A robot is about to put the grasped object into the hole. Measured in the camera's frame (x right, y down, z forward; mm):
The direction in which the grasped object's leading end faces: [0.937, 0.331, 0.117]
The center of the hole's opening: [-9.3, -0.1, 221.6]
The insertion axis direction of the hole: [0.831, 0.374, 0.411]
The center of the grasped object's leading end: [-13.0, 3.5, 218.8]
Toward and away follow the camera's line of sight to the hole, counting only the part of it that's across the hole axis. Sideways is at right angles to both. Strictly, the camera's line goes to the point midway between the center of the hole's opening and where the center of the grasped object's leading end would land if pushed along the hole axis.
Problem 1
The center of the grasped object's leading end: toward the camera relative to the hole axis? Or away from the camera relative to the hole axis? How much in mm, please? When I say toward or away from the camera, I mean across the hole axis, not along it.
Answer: Toward, 1.6 mm
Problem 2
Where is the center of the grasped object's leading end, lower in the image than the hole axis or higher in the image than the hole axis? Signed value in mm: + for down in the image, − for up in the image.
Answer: +4.8
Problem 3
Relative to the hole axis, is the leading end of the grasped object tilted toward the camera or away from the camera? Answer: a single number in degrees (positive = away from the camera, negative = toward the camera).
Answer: -18
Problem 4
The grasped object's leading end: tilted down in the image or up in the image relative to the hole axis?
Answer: Up
